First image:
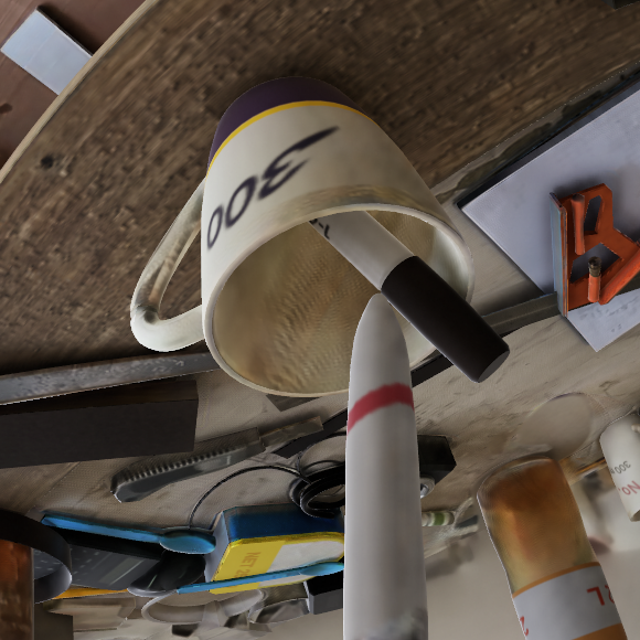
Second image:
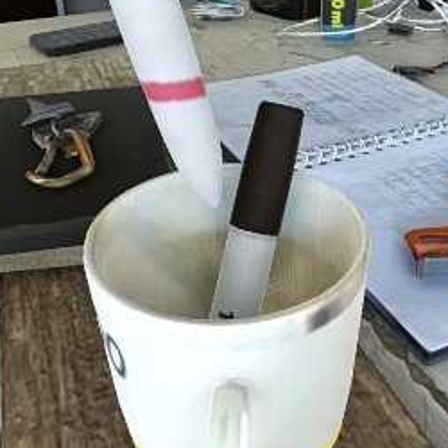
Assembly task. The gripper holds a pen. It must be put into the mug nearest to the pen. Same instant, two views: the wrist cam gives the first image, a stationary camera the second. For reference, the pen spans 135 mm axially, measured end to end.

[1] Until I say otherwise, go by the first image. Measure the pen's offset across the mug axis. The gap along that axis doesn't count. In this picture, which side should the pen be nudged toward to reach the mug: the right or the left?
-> It should be nudged toward the left.

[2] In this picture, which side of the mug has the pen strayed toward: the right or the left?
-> It has strayed toward the right.

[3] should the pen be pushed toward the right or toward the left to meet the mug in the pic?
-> toward the left

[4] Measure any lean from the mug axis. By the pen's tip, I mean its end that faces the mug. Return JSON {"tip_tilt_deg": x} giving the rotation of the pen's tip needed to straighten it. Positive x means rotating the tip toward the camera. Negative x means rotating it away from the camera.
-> {"tip_tilt_deg": 11}

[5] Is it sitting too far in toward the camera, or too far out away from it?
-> Too far in toward the camera

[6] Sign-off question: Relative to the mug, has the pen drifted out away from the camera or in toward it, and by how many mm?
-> In toward the camera, 4 mm

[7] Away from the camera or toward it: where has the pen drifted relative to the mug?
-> Toward it

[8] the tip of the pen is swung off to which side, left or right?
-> right
